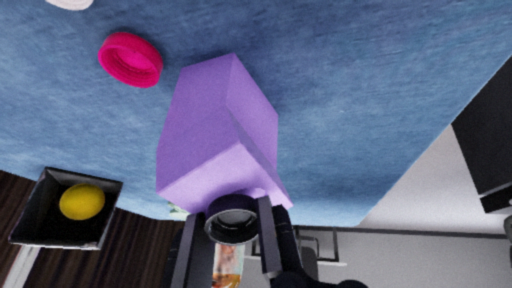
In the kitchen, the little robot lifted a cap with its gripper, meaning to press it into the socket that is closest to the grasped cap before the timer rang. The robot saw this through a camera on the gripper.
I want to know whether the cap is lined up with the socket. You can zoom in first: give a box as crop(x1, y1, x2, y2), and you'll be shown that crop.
crop(160, 120, 320, 280)
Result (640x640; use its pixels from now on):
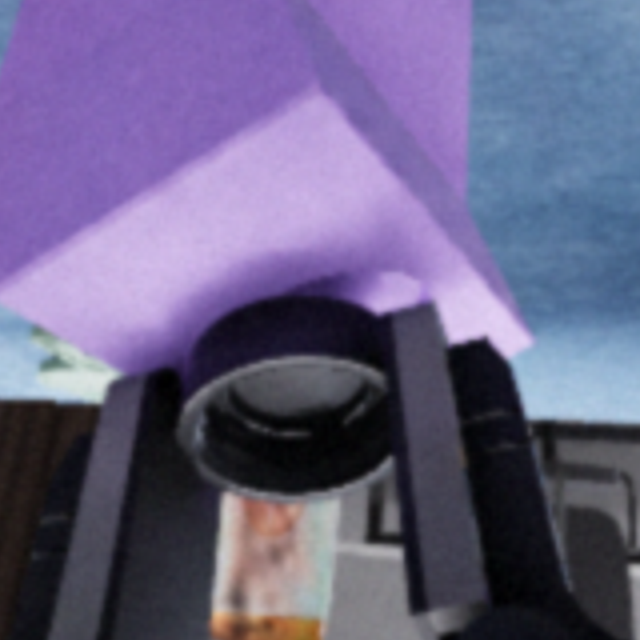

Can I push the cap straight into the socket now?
Not yet. Swing the cap's tail end 12° right and 8° away from the camera, pivoting on its leading end. Shift the cap 5 mm right and 3 mm away from the camera. Then guide it straight in.

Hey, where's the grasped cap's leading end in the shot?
[298, 366]

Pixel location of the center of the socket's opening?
[334, 343]

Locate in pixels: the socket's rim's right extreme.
[437, 308]

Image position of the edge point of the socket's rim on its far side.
[348, 398]

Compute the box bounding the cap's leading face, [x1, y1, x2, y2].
[184, 288, 408, 434]

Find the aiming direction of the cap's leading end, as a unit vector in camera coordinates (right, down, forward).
[-0.09, -0.57, 0.82]

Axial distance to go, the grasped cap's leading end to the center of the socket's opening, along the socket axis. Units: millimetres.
3 mm

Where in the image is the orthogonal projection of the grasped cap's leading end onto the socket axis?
[340, 363]

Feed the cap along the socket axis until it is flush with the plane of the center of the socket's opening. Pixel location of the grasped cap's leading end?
[292, 345]

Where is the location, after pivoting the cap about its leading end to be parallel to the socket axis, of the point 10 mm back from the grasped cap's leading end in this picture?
[317, 434]

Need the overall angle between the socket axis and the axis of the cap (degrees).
14
